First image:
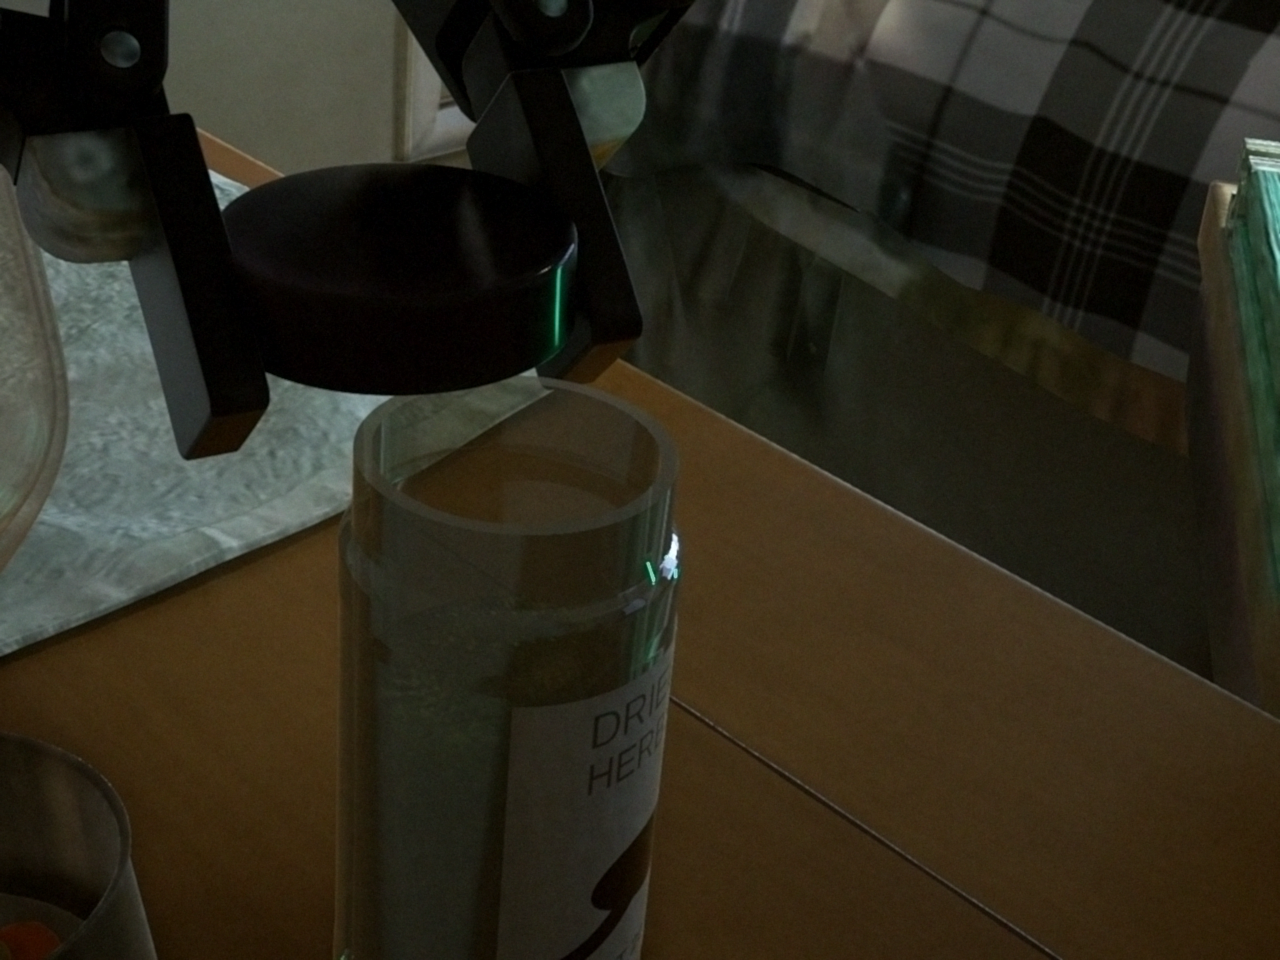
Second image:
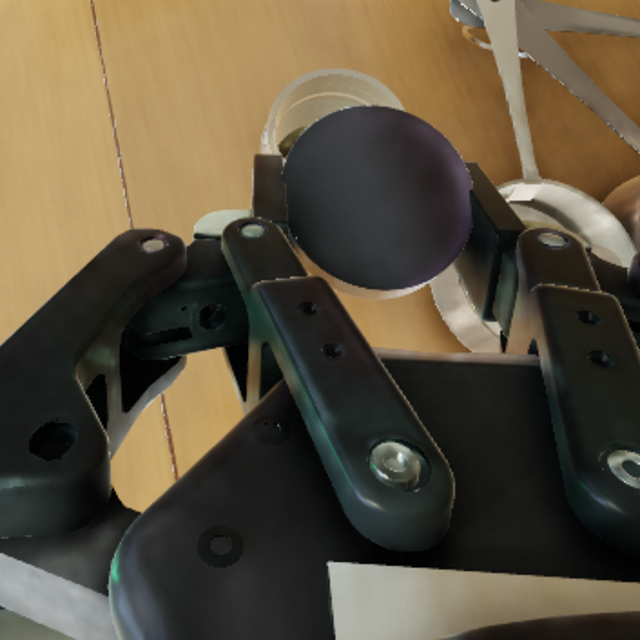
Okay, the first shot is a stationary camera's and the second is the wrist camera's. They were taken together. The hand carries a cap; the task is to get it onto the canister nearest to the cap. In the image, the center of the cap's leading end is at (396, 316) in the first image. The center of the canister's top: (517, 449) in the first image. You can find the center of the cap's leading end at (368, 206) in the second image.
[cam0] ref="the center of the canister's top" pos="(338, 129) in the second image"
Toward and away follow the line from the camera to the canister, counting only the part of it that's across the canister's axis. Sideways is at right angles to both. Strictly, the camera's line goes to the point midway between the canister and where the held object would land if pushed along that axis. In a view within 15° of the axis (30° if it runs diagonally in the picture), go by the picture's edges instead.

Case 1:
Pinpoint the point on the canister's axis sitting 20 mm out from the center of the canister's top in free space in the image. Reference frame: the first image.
(526, 295)

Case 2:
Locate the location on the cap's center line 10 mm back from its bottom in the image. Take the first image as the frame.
(396, 241)

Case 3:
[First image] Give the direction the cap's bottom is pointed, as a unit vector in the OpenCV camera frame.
[-0.05, 0.87, 0.49]

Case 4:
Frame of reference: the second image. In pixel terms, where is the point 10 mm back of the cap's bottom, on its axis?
(375, 193)

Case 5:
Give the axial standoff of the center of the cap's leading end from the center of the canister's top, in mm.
7 mm

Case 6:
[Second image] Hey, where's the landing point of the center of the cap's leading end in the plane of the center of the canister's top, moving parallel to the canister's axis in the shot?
(363, 215)

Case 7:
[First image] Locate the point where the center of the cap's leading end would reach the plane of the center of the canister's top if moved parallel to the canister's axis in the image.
(395, 368)

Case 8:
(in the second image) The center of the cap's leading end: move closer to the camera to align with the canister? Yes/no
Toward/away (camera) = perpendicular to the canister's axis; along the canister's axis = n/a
No

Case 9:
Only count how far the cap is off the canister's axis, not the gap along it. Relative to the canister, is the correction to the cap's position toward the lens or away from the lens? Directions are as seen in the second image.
Away from the lens

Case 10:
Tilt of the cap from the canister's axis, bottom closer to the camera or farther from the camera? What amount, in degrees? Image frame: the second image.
Farther, 1°
